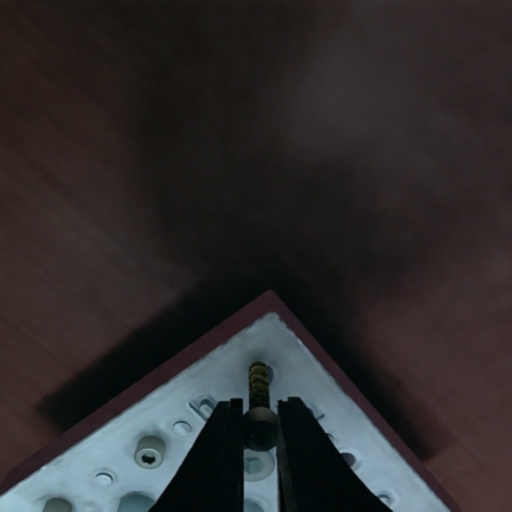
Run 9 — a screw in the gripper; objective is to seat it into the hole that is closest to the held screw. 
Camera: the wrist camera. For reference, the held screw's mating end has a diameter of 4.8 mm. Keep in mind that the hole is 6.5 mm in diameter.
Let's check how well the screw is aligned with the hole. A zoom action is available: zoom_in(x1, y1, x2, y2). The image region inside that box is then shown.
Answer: zoom_in(200, 310, 350, 460)
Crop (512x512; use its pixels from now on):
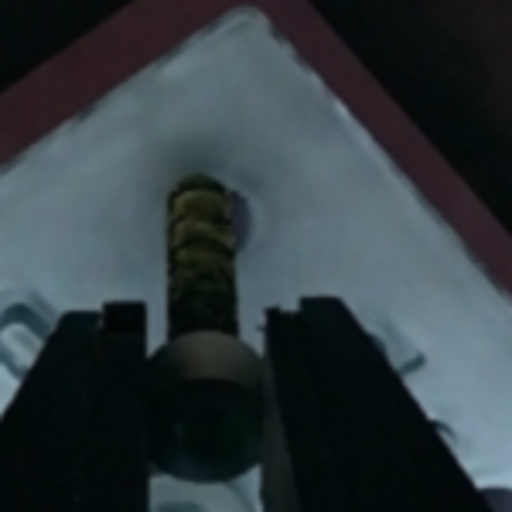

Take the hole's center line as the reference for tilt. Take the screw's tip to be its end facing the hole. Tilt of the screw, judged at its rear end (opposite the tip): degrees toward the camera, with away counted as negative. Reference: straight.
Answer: 2.5°

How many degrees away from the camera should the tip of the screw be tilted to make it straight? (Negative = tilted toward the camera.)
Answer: -2.5°

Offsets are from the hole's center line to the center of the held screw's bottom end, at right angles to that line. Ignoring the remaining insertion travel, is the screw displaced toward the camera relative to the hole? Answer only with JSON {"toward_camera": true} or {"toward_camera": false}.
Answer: {"toward_camera": true}

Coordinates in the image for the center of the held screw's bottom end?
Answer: [197, 193]

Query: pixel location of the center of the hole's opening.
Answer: [208, 223]

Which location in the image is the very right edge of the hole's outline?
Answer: [251, 222]

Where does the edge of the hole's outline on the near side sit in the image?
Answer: [208, 188]

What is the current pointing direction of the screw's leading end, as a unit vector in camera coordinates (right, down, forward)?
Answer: [-0.02, -0.35, 0.94]

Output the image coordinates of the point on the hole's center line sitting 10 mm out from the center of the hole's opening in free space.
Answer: [211, 313]

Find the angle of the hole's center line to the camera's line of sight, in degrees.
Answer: 38.3 degrees

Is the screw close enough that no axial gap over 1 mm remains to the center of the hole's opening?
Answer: Yes

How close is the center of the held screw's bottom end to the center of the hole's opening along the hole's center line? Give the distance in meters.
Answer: 0.0008 m

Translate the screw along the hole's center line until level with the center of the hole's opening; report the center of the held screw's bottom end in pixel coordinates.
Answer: [197, 187]

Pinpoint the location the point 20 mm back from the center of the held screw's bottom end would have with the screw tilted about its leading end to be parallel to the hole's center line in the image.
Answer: [201, 390]
